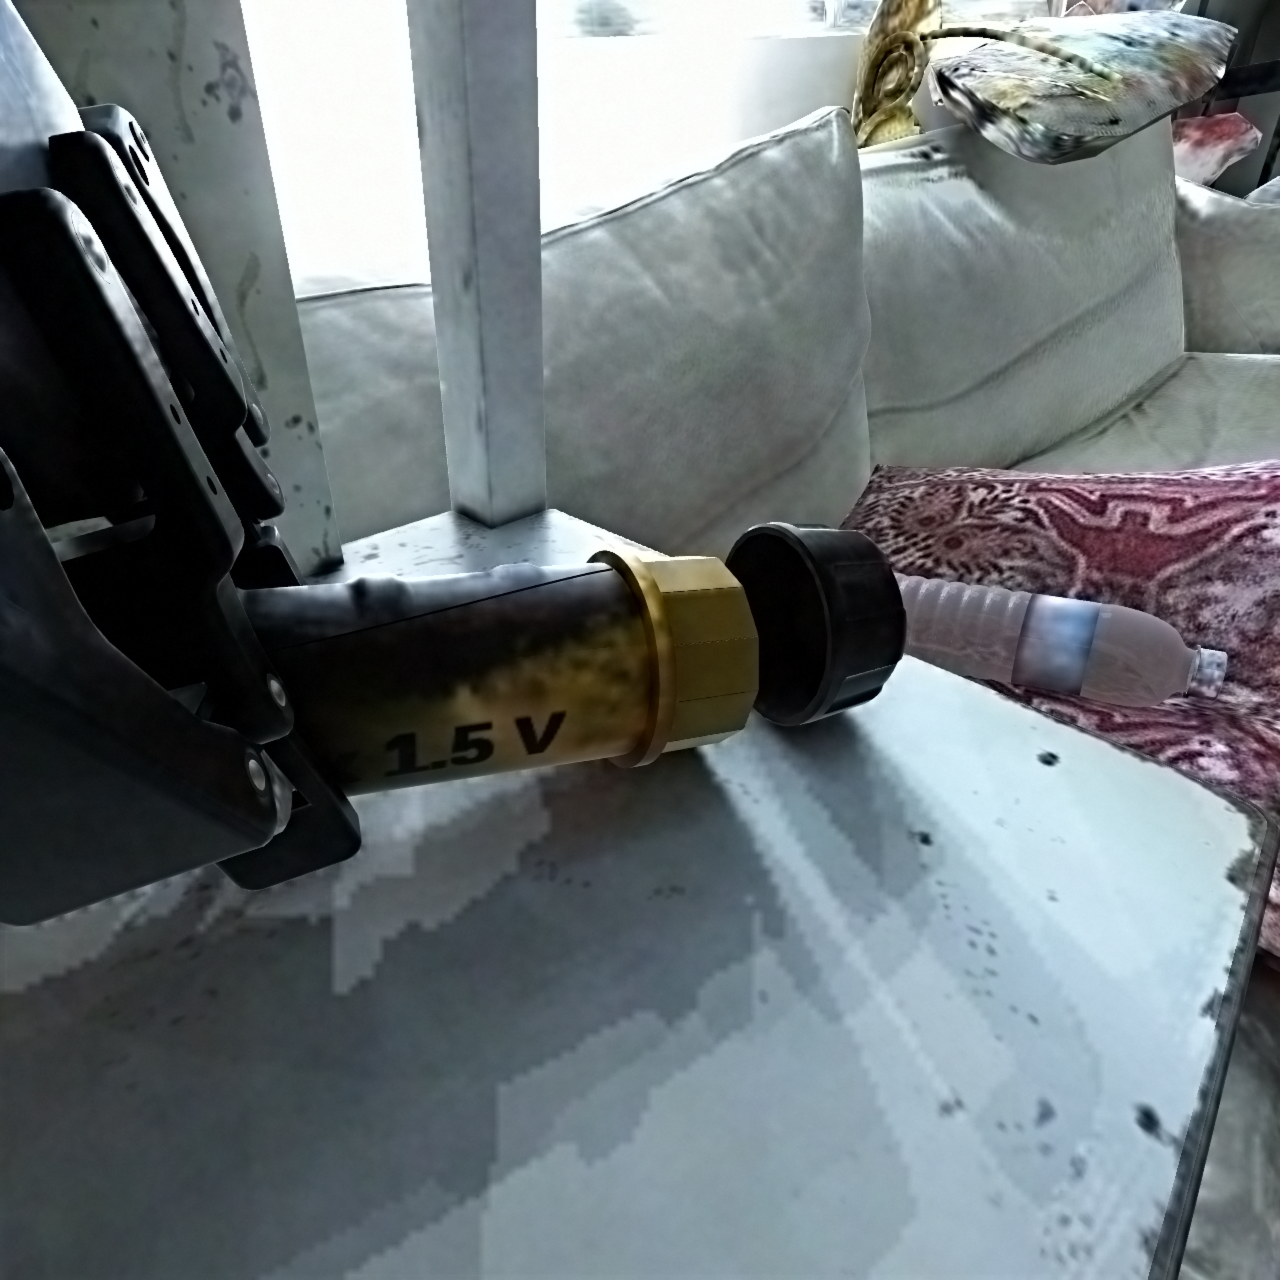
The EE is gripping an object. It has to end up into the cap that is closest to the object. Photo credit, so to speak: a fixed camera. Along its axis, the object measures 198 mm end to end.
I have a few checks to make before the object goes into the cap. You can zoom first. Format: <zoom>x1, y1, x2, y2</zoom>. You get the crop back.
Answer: <zoom>190, 360, 920, 1090</zoom>
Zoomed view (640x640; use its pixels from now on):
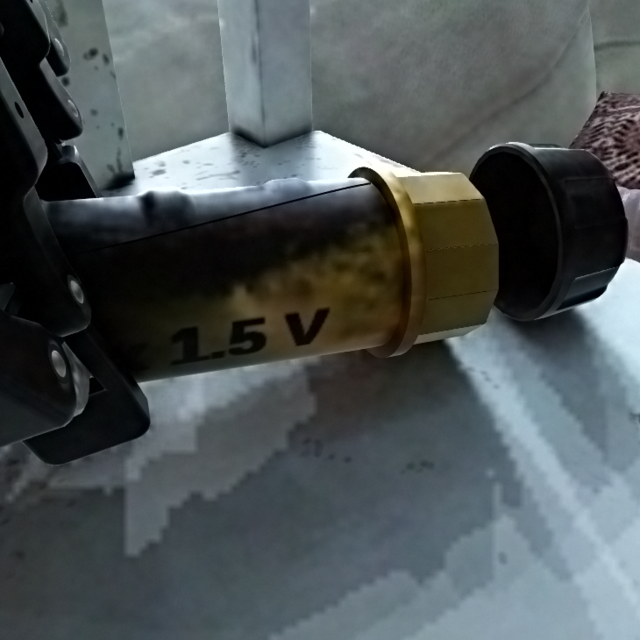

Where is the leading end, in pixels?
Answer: (452,252)

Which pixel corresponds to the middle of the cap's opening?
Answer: (506,233)

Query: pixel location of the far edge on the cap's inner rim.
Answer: (467,240)

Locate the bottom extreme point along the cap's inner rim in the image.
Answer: (519,313)

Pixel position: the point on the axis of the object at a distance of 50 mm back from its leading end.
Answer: (278,273)

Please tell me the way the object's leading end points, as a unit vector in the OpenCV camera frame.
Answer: [0.90, -0.10, 0.43]

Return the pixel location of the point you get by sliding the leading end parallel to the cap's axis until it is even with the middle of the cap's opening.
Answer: (509,243)

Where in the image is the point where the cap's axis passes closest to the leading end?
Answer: (450,241)

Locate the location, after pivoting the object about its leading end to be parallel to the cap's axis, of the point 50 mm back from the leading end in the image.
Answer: (277,281)

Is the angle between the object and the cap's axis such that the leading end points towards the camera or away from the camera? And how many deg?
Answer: Away, 2.2°

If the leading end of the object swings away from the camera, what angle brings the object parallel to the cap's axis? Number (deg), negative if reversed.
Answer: -2.2

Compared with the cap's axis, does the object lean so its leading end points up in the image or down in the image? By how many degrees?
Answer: Down, 2.1°

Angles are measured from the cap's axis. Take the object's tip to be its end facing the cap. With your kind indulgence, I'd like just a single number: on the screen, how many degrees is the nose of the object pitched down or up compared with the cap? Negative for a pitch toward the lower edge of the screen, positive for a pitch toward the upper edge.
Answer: -2.1°

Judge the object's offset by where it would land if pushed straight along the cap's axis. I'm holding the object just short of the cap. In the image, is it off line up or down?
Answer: down

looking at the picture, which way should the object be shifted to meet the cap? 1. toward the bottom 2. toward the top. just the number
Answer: 2

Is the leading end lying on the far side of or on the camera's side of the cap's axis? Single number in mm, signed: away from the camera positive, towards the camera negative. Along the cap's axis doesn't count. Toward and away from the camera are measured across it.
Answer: -1
